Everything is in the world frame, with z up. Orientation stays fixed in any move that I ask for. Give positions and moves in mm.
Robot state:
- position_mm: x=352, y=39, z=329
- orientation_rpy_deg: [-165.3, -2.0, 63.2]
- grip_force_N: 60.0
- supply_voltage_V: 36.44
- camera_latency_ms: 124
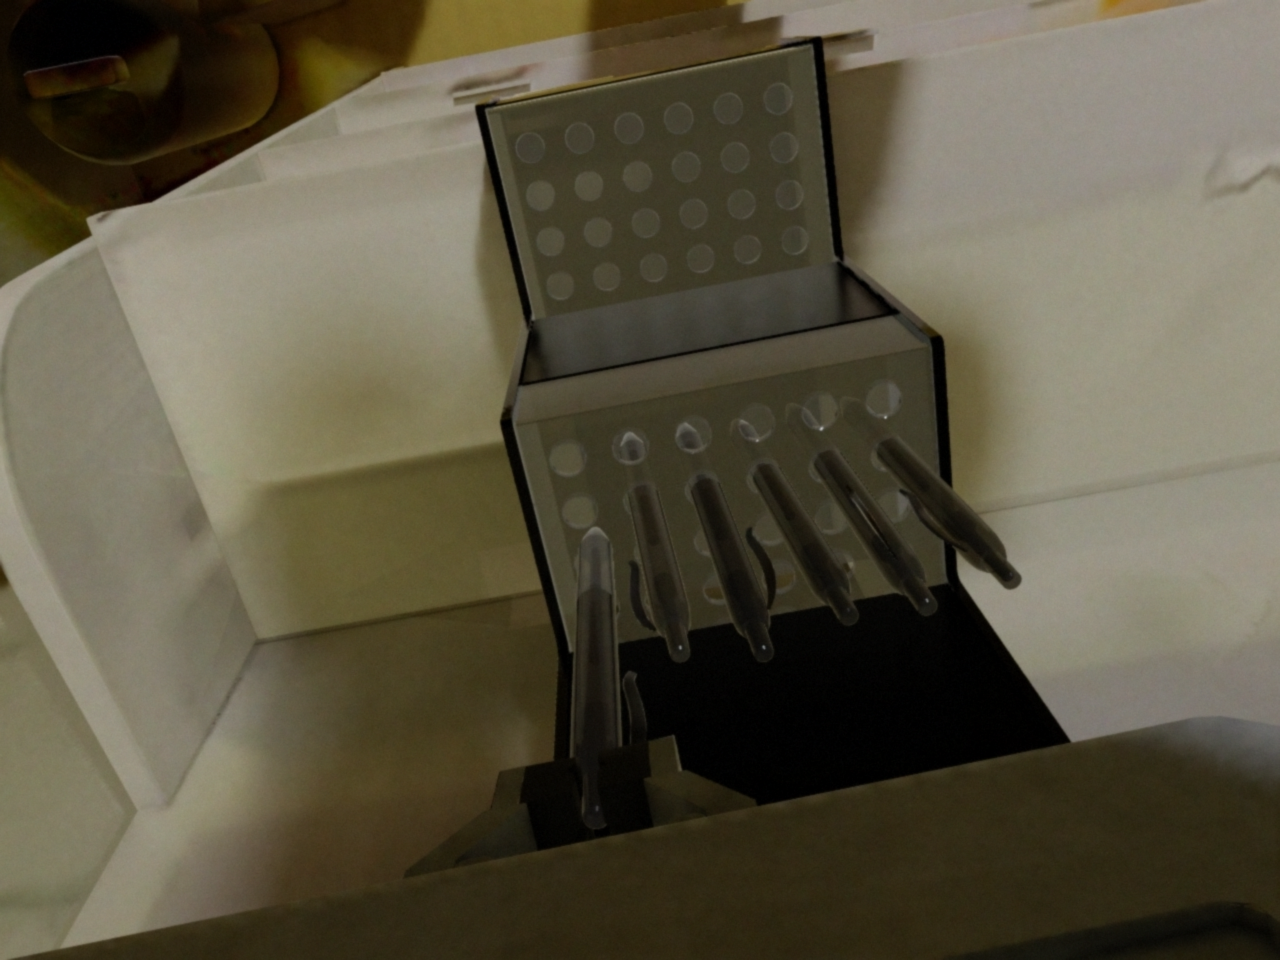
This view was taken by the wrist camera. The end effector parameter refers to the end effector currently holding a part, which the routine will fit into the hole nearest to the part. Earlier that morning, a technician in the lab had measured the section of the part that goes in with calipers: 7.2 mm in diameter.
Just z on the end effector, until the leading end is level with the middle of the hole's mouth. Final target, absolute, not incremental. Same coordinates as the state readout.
x=352, y=39, z=315
